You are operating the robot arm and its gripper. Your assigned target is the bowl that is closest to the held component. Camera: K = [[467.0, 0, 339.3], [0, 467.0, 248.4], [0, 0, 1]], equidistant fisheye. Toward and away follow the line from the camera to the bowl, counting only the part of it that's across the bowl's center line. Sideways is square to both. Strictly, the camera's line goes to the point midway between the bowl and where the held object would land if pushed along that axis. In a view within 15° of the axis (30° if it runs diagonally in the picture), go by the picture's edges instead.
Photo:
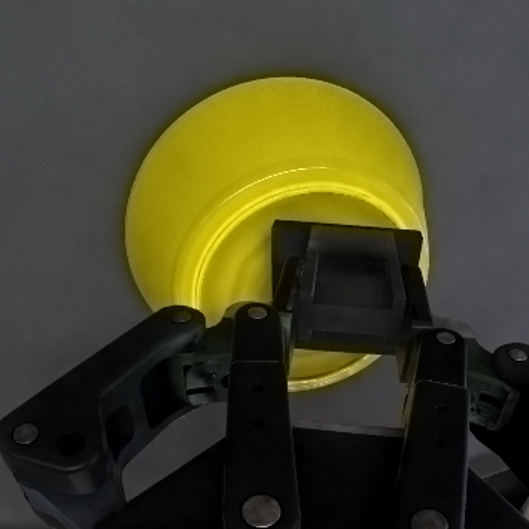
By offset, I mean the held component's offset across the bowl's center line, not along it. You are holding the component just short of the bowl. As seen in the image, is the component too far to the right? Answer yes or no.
Yes
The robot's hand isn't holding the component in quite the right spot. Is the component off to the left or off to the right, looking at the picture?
It's off to the right.
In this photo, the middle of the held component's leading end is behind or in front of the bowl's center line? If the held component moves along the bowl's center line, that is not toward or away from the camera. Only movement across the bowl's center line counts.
In front
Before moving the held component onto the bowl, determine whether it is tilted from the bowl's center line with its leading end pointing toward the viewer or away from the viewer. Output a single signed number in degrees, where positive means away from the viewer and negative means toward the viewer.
+10
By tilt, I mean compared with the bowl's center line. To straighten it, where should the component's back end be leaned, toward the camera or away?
It should be leaned away from the camera.
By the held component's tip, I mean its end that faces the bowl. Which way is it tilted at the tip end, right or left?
right
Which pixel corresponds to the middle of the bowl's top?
[310, 294]
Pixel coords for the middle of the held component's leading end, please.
[342, 291]
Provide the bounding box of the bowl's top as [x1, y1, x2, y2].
[177, 166, 428, 392]
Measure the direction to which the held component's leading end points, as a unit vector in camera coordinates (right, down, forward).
[0.02, -0.42, 0.91]
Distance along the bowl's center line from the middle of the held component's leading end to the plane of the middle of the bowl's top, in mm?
16 mm
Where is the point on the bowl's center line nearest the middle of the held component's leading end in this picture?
[320, 313]
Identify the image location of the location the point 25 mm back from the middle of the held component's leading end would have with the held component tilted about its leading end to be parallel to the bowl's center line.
[363, 324]
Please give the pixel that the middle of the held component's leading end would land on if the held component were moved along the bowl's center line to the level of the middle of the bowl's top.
[331, 273]
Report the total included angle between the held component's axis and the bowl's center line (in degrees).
20 degrees
